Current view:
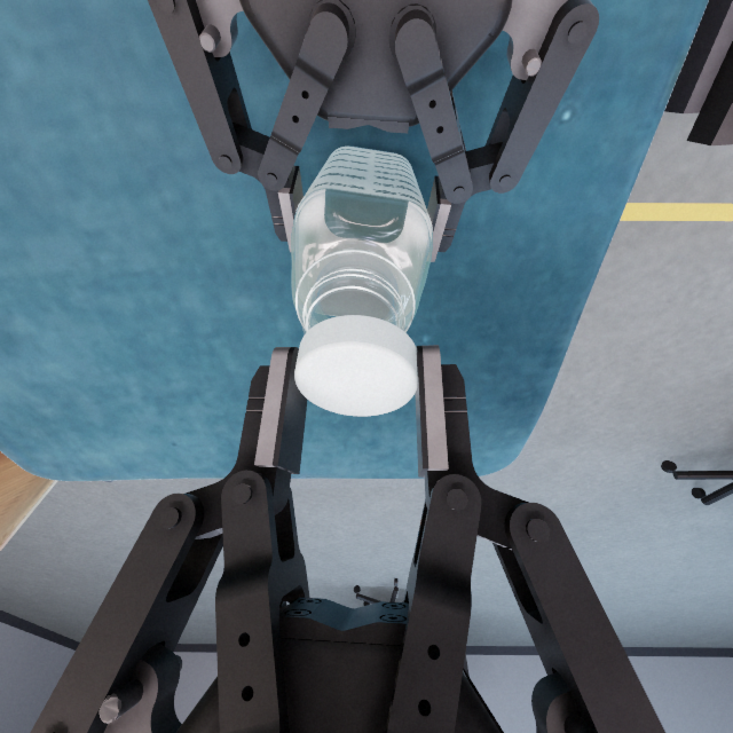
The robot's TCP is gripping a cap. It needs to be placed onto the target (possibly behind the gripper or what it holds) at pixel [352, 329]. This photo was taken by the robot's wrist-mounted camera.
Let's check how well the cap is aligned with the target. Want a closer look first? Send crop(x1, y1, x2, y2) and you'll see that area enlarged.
crop(230, 240, 440, 450)
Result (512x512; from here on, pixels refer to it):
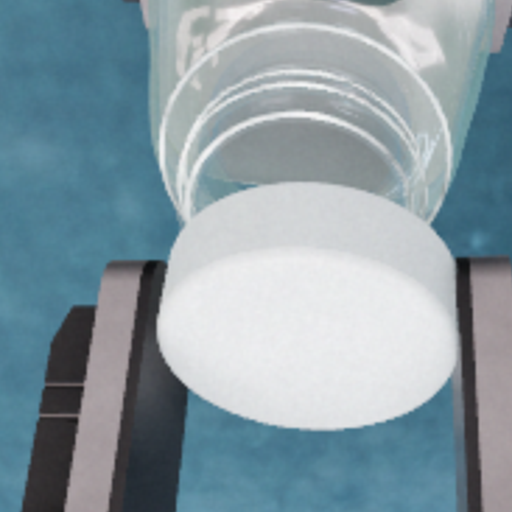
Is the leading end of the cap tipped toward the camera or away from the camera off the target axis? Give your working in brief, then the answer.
If it were straight, the cap would be seen about 39° from end-on
It's seen about 51° from end-on
Its rear end leans 51 - 39 = 12° away from the camera, so its leading end points toward the camera
=> toward
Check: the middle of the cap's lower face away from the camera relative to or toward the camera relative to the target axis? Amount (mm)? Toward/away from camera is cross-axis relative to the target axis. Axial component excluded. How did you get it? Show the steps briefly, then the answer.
Leading end at [313, 286], target at [299, 217]
Gap along the axis ≈ 7.8 mm
Pushed straight on, it lands at [315, 252]
Its miss has a component of 33.7 px away from the camera
Scale that way ≈ 5.83 px/mm
Offset = 33.7 / 5.83 = 5.8 mm
=> away, 5.8 mm
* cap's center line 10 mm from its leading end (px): [307, 346]
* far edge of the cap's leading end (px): [305, 366]
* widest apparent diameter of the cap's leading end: 289 px
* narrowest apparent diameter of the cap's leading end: 184 px
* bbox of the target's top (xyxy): [184, 112, 416, 306]
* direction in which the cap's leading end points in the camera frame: [0.05, -0.79, 0.62]
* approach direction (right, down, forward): [0.02, -0.64, 0.77]
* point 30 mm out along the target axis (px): [284, 368]
